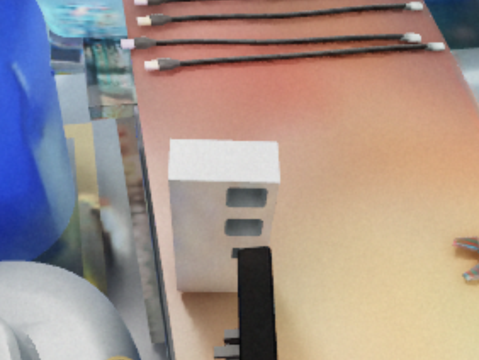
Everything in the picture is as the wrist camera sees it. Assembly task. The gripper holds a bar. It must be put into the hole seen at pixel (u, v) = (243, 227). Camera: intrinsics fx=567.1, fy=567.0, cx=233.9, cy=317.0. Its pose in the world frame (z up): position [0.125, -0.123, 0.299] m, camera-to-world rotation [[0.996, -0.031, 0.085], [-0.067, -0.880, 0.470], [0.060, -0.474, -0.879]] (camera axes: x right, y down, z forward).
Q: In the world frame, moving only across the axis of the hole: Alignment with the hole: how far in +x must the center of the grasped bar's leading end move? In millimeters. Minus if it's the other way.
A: -4.0
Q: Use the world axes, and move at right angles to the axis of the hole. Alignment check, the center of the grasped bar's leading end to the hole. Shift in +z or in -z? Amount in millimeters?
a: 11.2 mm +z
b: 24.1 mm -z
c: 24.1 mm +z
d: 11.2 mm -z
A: d
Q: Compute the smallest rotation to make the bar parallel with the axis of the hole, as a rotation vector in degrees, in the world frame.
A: [3, 0, 0]
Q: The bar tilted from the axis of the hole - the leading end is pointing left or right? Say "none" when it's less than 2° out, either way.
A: none
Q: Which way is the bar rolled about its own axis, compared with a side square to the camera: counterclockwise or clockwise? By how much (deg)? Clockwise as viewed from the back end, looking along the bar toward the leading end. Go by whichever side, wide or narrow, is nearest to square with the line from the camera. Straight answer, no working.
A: 4° counterclockwise
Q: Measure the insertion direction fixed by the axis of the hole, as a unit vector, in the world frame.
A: [0.06, 1.00, 0.00]
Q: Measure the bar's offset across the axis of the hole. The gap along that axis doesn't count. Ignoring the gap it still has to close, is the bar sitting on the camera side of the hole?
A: Yes
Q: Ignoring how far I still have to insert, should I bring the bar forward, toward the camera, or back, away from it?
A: I should bring it back.
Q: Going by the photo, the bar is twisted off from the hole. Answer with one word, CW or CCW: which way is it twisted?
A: CCW
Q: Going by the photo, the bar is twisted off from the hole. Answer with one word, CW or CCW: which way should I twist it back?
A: CW
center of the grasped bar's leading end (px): (254, 252)
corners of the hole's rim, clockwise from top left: (225, 218), (263, 219), (261, 236), (224, 235)
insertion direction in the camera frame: [-0.01, -0.88, 0.47]
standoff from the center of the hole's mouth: 23.1 mm
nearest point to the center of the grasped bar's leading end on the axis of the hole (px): (244, 265)
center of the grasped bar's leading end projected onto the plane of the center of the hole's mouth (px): (253, 214)
